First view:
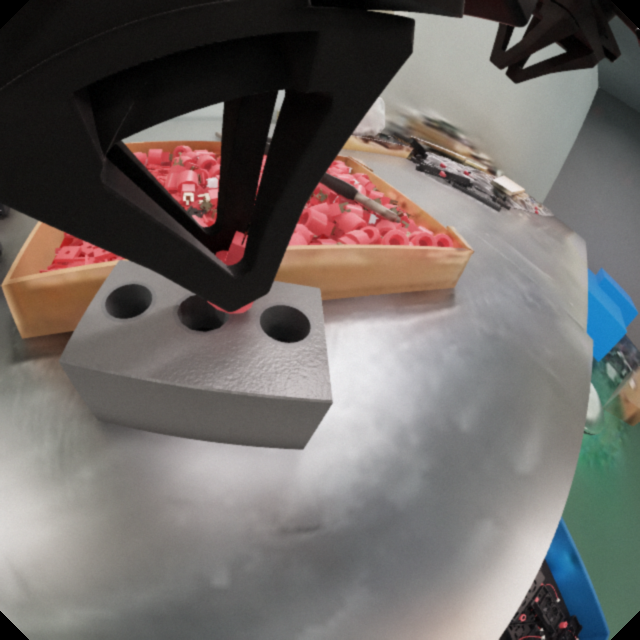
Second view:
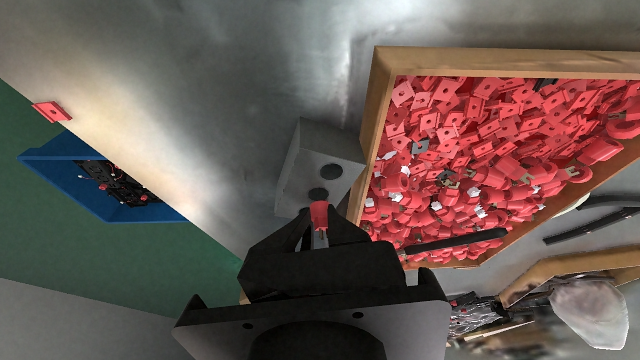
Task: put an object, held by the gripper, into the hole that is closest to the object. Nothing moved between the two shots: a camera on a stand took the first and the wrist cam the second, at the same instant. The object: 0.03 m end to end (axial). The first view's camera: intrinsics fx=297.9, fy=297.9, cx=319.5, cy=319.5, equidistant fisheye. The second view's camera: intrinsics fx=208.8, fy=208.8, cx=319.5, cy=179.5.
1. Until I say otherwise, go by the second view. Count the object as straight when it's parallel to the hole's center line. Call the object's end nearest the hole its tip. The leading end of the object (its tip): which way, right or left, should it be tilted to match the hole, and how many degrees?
Right, 2°
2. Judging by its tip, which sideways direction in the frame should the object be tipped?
Right
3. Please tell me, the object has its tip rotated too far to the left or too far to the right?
Too far to the left.
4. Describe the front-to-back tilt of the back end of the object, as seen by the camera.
Leaning away from the camera
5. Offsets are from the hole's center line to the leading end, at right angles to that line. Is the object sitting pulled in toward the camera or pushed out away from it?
Pushed out away from the camera, 8.0 mm.
